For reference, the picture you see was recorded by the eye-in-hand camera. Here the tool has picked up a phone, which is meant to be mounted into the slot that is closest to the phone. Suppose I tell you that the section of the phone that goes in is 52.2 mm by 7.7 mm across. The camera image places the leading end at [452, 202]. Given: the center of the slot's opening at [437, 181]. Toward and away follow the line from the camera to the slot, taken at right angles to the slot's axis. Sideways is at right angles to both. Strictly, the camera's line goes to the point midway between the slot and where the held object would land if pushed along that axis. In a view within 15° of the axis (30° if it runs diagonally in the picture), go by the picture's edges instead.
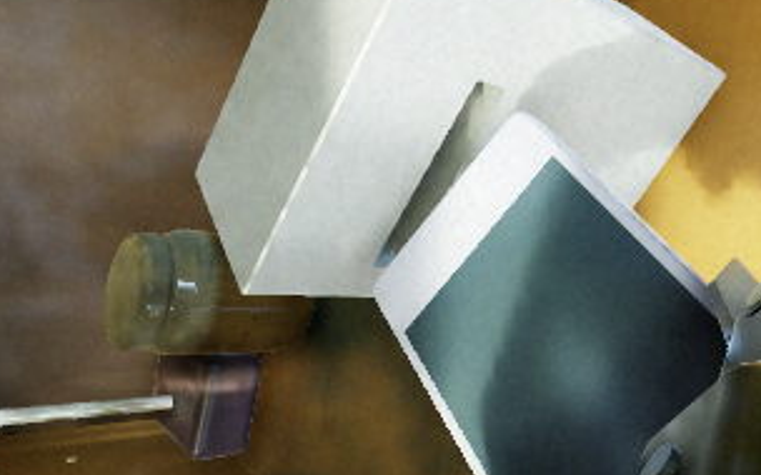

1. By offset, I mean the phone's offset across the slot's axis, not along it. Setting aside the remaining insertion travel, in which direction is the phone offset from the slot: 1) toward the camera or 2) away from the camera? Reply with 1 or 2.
1

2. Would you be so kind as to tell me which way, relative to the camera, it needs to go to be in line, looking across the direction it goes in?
Away from the camera

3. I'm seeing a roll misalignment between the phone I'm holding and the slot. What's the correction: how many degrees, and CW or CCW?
13° CCW

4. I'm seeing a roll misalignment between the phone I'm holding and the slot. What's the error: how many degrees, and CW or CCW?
13° CW

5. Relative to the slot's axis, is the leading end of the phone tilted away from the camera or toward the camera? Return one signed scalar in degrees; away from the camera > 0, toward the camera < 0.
0

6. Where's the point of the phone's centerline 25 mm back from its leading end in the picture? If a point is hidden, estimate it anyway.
[511, 278]

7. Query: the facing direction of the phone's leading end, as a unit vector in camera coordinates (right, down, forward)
[-0.53, -0.57, 0.62]

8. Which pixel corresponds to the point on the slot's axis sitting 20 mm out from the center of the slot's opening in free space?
[478, 234]

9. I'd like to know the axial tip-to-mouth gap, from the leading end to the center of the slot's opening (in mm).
12

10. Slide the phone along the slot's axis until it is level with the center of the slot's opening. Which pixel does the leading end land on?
[428, 170]

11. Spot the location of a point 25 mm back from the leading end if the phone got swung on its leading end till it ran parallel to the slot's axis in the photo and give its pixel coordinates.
[510, 278]
